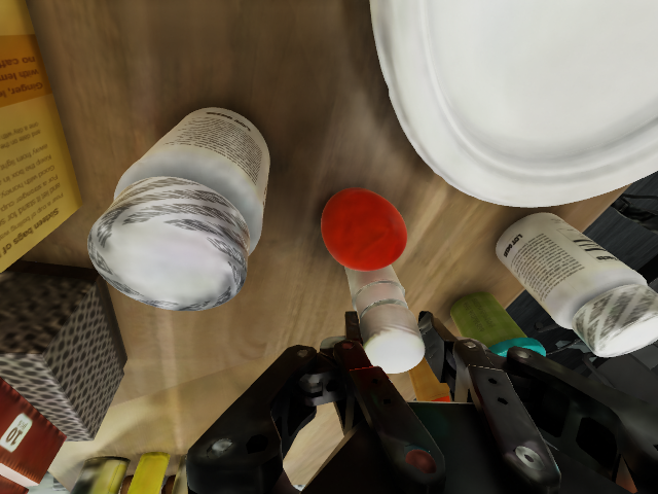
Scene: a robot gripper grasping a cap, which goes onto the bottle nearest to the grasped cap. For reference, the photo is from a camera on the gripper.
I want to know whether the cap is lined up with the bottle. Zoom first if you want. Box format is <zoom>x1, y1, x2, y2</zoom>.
<zoom>320, 280, 430, 390</zoom>
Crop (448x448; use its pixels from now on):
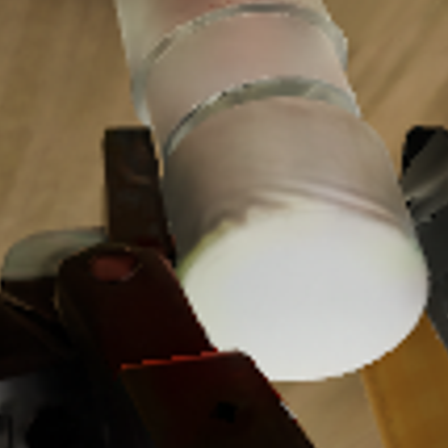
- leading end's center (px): (274, 186)
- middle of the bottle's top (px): (261, 145)
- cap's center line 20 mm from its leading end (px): (303, 304)
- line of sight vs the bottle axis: 55°
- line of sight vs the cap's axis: 46°
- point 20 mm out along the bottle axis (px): (302, 270)
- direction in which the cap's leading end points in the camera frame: [0.01, -0.49, 0.87]
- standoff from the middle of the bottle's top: 5.9 mm
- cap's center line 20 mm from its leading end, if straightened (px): (317, 319)

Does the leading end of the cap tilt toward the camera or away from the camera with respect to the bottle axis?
away

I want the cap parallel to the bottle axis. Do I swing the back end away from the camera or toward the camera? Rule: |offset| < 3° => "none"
away
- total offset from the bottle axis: 1.6 mm
